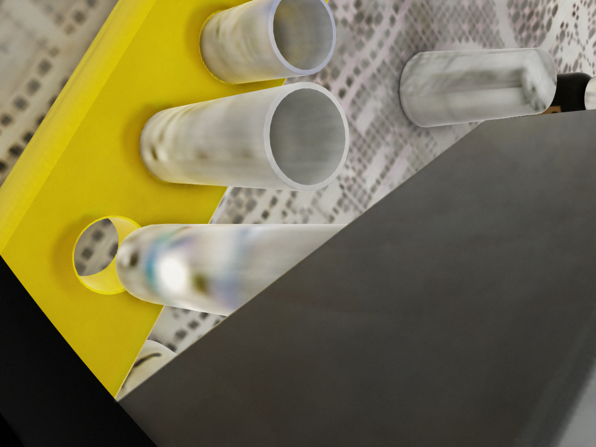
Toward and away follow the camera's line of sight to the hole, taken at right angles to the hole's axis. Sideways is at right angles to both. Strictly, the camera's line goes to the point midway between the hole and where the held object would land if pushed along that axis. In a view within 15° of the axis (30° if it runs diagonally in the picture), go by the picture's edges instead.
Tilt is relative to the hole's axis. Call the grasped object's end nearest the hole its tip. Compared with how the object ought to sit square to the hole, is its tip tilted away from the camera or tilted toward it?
Toward it
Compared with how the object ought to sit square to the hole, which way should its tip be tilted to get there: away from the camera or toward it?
Away from the camera
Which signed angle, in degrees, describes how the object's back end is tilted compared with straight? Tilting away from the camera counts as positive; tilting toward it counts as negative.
+7°
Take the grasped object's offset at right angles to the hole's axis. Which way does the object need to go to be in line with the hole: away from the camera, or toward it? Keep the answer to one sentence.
It needs to go toward the camera.
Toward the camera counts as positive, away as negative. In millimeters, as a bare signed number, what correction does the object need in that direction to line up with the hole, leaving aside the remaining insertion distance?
3.4
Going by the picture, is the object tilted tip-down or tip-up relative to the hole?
tip-down
